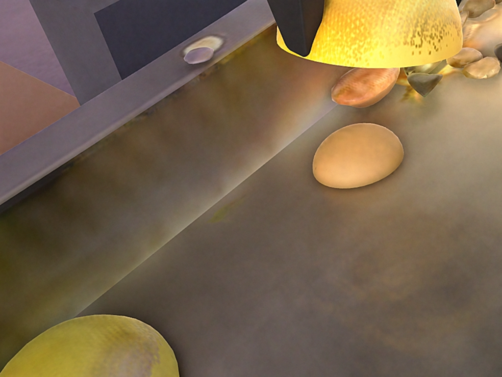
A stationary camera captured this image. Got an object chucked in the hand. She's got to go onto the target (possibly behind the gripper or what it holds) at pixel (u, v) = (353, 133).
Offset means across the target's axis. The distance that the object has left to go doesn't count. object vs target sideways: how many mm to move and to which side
8.2 mm, left
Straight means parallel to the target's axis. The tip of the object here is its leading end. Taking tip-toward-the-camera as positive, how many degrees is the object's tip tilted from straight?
11 degrees
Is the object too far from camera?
Yes
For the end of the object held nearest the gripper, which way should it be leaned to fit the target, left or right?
left
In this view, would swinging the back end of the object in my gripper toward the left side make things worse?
No
